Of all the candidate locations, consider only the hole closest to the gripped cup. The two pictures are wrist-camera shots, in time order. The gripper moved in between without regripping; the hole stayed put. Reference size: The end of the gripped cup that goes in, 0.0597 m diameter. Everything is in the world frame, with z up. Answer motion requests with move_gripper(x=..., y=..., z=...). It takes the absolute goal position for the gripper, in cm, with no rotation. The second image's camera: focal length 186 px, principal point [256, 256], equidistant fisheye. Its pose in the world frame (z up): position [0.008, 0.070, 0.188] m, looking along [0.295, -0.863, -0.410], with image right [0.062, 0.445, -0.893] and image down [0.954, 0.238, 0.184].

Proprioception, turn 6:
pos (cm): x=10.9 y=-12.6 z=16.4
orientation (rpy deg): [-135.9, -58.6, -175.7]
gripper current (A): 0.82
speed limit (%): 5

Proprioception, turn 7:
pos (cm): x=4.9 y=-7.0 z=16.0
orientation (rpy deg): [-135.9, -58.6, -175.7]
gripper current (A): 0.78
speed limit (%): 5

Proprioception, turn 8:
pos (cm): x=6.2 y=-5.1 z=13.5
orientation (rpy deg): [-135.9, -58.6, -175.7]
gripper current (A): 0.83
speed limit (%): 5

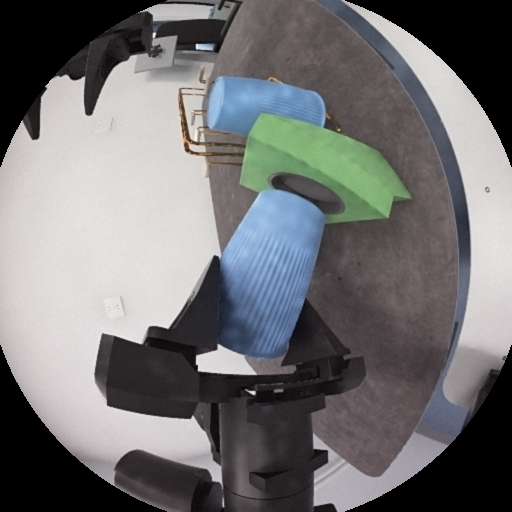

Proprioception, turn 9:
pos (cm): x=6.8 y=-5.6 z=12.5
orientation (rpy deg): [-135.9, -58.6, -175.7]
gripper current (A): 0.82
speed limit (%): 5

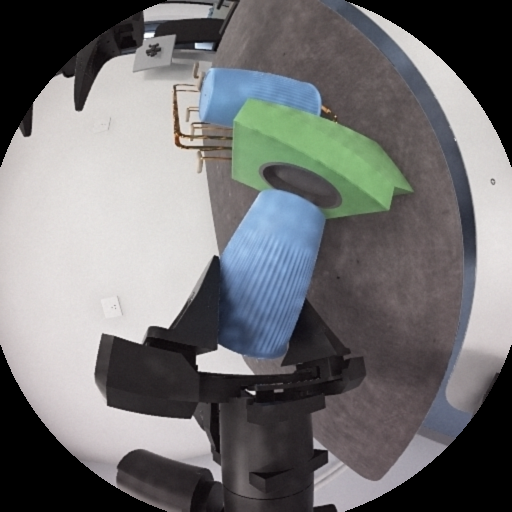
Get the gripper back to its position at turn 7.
move_gripper(x=4.9, y=-7.0, z=16.0)
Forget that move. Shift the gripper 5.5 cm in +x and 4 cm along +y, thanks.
move_gripper(x=12.3, y=-1.6, z=12.5)
